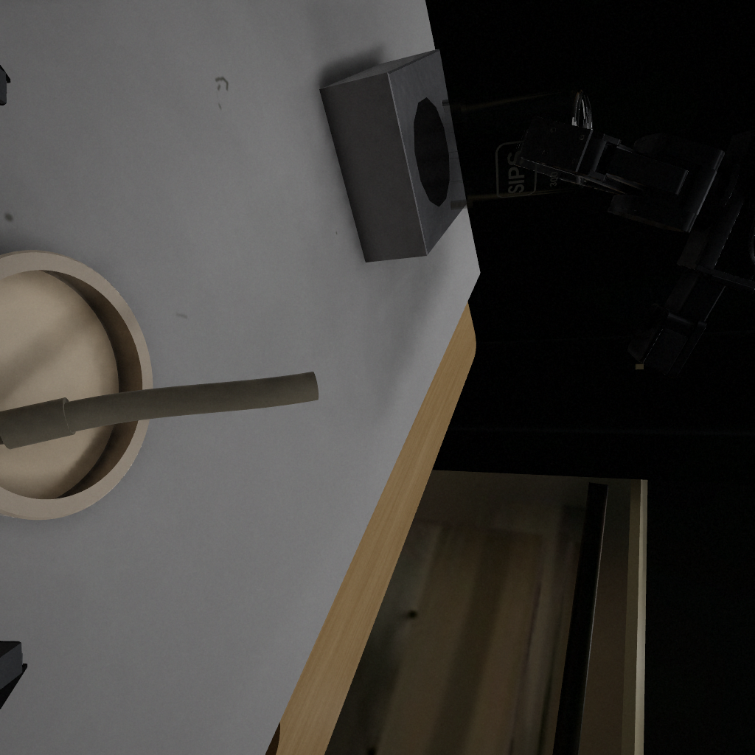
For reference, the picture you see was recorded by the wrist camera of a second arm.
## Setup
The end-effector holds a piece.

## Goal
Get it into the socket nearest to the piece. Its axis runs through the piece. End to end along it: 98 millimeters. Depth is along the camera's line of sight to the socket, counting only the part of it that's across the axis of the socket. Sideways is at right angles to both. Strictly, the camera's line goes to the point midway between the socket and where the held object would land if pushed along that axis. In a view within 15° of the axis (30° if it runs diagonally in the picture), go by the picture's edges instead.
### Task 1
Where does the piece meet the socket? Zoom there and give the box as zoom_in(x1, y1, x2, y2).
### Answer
zoom_in(350, 60, 580, 290)
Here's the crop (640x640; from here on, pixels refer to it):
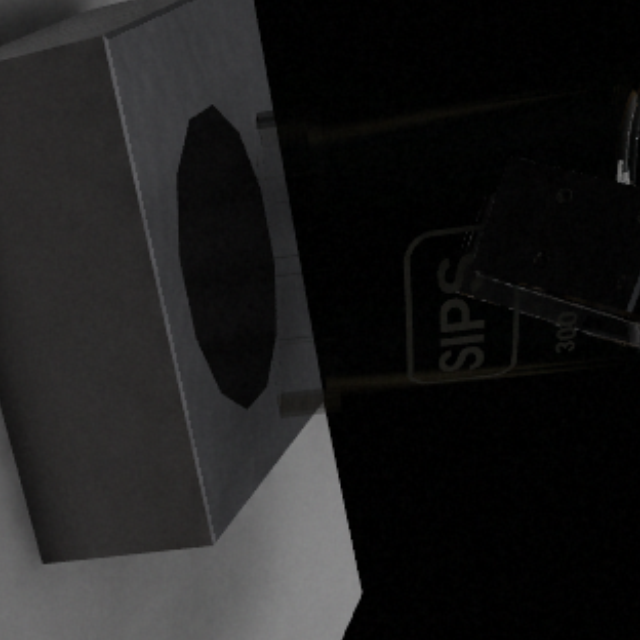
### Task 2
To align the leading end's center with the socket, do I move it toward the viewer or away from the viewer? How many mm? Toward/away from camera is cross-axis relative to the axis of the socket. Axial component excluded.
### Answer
1.6 mm away
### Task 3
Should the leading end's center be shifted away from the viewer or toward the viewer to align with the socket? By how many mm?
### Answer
1.6 mm away
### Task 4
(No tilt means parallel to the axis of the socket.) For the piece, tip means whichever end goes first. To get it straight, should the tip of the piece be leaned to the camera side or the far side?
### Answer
Lean it 16° to the far side.
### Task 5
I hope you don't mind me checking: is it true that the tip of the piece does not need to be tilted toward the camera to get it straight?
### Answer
Yes
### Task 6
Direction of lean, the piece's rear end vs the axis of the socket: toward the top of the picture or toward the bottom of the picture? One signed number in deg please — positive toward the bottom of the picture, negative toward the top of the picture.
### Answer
3
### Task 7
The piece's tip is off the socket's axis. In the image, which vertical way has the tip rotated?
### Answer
Up
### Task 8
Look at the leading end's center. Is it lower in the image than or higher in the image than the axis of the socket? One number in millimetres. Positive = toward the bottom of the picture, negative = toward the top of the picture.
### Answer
3.8
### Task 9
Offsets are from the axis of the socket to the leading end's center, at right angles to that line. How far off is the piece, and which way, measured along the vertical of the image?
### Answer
3.8 mm toward the bottom
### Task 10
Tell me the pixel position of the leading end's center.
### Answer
(268, 268)
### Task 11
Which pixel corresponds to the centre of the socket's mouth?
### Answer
(230, 260)
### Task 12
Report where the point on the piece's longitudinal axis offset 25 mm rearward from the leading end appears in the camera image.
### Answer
(364, 256)
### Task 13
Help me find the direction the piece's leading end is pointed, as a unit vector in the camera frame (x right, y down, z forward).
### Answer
[-0.98, 0.07, 0.16]
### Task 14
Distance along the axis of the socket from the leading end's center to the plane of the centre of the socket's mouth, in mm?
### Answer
10.8 mm
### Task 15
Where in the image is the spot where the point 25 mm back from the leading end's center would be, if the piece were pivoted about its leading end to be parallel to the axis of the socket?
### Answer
(360, 252)
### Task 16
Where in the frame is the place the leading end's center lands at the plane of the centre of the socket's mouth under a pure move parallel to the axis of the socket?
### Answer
(230, 275)
